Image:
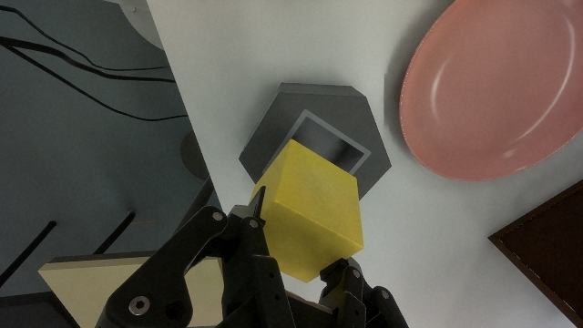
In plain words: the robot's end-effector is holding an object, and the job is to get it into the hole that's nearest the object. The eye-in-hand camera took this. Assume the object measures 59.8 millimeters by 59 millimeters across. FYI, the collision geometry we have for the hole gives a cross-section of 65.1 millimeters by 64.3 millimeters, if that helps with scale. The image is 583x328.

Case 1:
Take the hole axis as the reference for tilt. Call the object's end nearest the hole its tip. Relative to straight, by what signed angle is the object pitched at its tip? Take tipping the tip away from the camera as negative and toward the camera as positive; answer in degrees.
+10°

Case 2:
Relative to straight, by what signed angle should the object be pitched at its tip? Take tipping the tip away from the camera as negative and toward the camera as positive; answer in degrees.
-10°

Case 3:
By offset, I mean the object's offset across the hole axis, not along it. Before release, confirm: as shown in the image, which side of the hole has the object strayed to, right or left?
Left

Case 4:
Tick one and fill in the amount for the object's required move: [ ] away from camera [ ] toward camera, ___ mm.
Away from camera, 3 mm

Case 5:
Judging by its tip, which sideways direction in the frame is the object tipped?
Right

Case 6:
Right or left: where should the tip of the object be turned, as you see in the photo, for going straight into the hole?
left

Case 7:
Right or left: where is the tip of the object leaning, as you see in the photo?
right
